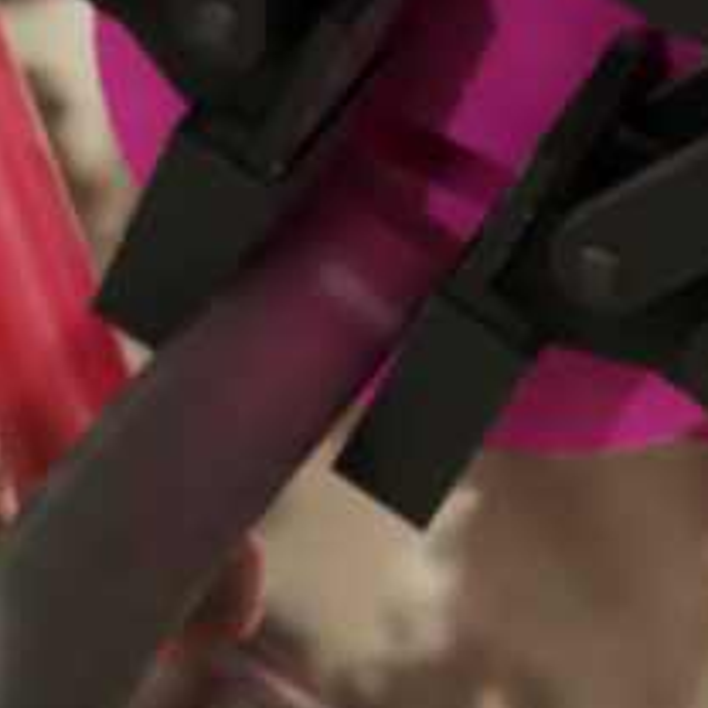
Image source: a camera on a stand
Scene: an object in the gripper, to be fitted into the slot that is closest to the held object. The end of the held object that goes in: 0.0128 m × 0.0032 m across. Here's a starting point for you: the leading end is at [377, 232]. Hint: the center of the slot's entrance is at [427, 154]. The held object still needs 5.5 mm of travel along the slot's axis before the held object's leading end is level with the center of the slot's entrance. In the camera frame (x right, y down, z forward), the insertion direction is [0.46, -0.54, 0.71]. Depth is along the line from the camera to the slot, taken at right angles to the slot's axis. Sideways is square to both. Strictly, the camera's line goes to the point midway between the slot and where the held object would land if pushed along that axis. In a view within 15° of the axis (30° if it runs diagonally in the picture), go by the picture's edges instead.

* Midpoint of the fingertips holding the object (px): [305, 360]
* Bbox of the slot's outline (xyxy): [337, 100, 519, 210]
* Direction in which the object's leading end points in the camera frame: [0.36, -0.48, 0.80]
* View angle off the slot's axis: 46°
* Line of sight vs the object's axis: 40°
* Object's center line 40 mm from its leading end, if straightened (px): [88, 621]
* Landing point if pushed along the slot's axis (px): [410, 188]
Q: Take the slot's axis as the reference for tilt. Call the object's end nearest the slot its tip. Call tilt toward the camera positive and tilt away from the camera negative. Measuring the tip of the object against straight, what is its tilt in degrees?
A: -8°
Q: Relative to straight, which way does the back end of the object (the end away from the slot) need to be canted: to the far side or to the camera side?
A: Far side
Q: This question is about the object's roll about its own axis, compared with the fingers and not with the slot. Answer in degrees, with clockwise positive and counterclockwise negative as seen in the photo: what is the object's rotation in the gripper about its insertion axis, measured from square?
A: +4°
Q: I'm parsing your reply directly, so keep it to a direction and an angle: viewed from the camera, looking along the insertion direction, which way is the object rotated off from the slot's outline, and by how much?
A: clockwise 14°
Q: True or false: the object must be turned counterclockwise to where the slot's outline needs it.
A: True
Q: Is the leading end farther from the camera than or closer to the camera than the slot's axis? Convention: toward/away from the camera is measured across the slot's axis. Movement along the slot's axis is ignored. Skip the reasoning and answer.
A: Farther
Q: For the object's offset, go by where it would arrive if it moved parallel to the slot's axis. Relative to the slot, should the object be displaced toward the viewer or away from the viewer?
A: Toward the viewer
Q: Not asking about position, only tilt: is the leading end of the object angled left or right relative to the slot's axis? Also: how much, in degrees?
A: Left, 3°
